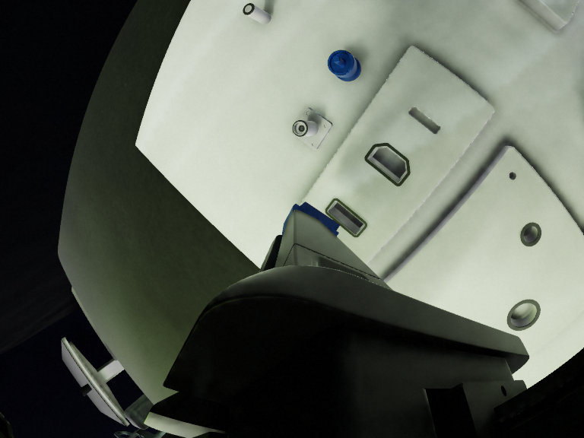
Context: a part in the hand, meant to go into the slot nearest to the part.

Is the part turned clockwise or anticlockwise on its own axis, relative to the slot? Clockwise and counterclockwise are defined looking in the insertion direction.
anticlockwise

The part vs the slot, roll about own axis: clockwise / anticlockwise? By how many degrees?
5° anticlockwise

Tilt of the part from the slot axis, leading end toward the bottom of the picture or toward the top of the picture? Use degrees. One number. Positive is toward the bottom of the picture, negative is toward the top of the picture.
-3

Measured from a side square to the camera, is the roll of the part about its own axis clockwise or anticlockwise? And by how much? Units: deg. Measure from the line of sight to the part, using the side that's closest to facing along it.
10° anticlockwise

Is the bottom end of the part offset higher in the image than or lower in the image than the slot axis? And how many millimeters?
8 mm higher

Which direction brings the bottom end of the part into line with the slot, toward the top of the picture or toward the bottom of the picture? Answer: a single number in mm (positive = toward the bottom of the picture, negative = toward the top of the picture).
8

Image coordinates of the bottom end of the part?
[319, 218]

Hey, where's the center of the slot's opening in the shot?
[345, 218]

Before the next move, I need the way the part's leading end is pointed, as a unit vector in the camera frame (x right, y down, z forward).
[0.40, -0.34, 0.85]

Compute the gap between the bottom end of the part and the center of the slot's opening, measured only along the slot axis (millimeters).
29

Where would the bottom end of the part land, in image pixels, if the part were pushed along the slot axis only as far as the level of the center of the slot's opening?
[338, 202]
